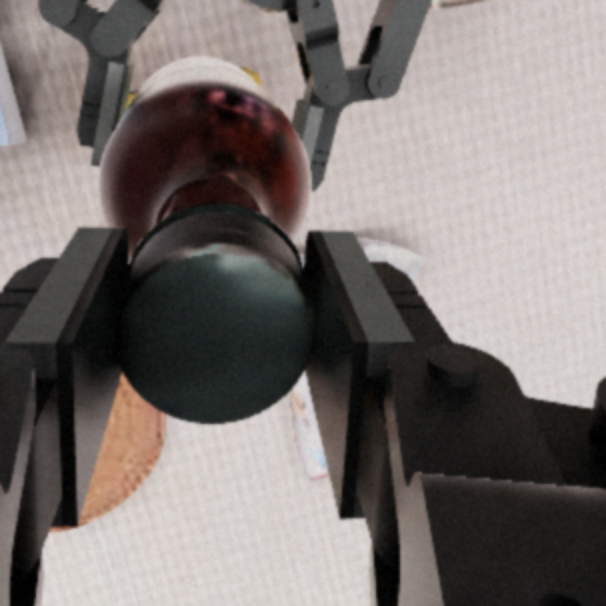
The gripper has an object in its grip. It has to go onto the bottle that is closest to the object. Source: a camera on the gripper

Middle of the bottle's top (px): [212, 248]
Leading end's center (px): [216, 285]
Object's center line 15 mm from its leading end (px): [216, 333]
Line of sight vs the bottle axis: 18 deg
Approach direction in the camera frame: [-0.13, -0.18, 0.98]
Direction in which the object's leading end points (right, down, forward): [-0.10, -0.28, 0.96]
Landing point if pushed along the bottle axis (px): [213, 232]
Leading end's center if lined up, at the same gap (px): [215, 305]
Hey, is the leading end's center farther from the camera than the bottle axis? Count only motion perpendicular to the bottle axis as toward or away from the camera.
No
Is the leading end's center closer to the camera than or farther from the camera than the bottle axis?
Closer
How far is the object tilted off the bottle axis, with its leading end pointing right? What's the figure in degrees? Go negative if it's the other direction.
2
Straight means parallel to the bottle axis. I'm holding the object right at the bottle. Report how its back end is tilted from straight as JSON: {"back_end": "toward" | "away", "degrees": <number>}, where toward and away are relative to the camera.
{"back_end": "away", "degrees": 6}
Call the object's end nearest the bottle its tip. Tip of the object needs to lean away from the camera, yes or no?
Yes
